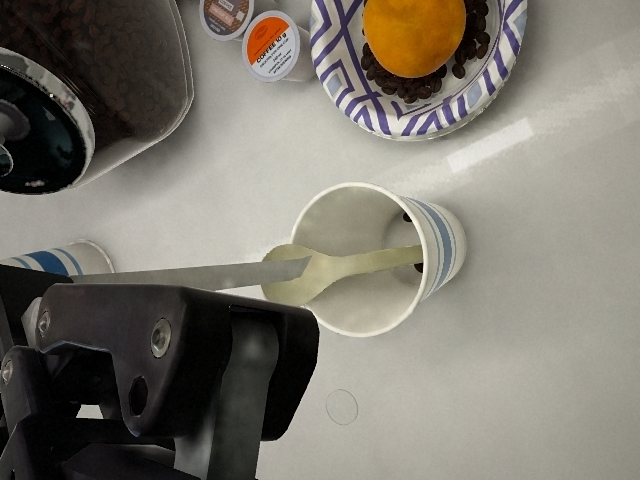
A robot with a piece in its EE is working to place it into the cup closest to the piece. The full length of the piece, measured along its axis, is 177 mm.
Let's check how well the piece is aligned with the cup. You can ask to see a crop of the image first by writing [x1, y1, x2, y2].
[210, 150, 490, 430]
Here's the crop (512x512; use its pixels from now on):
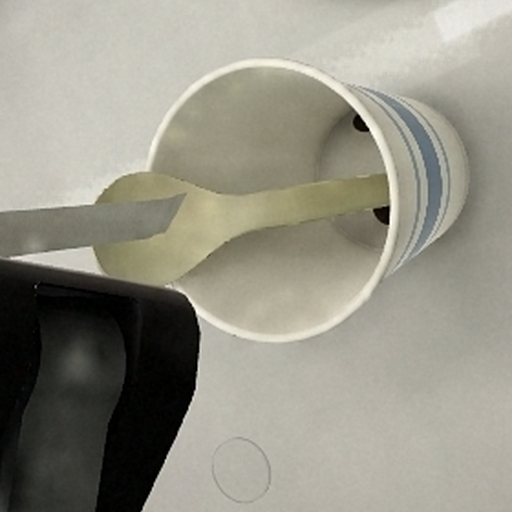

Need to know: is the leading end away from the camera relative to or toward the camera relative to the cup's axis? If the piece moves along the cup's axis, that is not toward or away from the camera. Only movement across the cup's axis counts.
Toward
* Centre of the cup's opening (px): (263, 201)
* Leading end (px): (176, 213)
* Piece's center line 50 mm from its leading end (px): (63, 224)
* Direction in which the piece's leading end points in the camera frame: [0.50, -0.02, 0.87]
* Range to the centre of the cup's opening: 39.3 cm
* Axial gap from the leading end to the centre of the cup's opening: 66.0 mm
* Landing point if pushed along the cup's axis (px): (285, 192)
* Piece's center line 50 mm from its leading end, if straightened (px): (63, 234)
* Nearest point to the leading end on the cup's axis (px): (151, 223)
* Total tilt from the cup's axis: 3°
